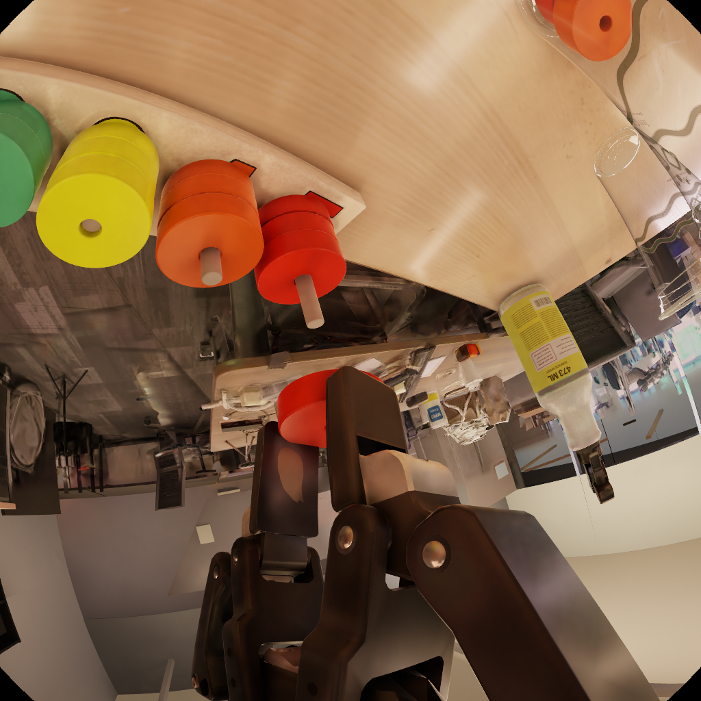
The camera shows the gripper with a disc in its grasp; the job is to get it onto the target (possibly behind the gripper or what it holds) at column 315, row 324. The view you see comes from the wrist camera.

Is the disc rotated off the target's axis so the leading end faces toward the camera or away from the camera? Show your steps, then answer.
If it were straight, the disc would be seen about 77° from end-on
It's seen about 61° from end-on
Its back end leans 77 - 61 = 16° toward the camera, so its leading end points away from the camera
Answer: Away
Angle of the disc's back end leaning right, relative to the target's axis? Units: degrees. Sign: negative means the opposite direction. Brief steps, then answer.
Leading end at [332, 399]
10 mm back along its center line: [336, 426]
If it were straight, that would be at [340, 427]
The difference has a component of 3.5 px left
At about 3.08 px/mm, that's 3.5 / 3.08 = 1.1 mm
Its back end leans asin(1.1 / 10) = 6° that way, so its leading end points right
Answer: -6
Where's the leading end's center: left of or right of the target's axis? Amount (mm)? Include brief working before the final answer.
Leading end at [332, 399], target at [315, 324]
Gap along the axis ≈ 29.4 mm
Pushed straight on, it lands at [310, 323]
Its miss has a component of 5.0 px left
Scale that way ≈ 2.71 px/mm
Offset = 5.0 / 2.71 = 1.8 mm
Answer: Left, 1.8 mm
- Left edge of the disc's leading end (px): [279, 408]
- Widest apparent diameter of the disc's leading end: 110 px
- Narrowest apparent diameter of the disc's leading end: 54 px
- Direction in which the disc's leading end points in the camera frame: [-0.16, -0.78, 0.60]
